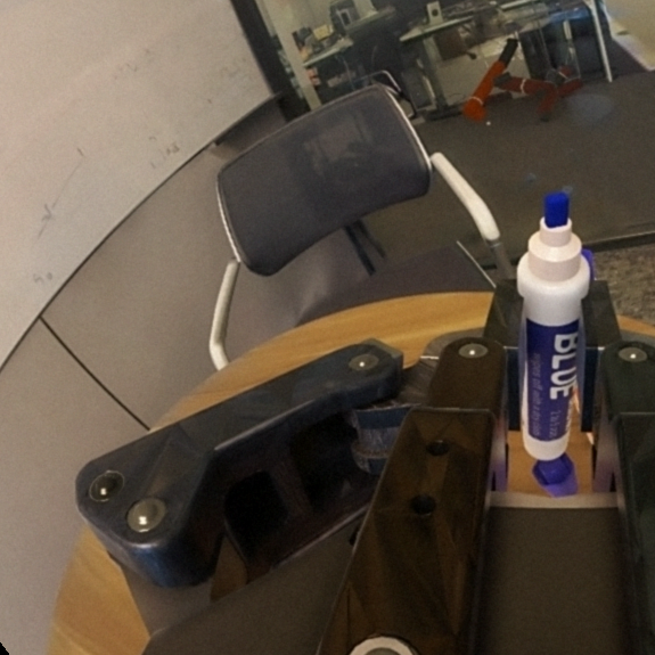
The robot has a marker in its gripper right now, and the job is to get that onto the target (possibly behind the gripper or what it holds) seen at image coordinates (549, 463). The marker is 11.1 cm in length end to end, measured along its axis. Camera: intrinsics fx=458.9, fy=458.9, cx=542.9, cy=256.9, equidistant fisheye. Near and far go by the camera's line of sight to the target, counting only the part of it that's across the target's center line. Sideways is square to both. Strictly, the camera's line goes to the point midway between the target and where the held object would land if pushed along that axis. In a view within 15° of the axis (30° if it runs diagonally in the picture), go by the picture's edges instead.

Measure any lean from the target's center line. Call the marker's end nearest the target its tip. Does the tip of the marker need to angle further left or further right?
Further right
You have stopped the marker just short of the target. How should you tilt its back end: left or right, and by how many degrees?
Left, 13°
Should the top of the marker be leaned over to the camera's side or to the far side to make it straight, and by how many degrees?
To the far side, 9 degrees.
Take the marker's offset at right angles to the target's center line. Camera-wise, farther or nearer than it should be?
Nearer
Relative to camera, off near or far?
Near
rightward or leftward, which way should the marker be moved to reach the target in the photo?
leftward
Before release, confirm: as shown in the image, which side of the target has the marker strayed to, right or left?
Right
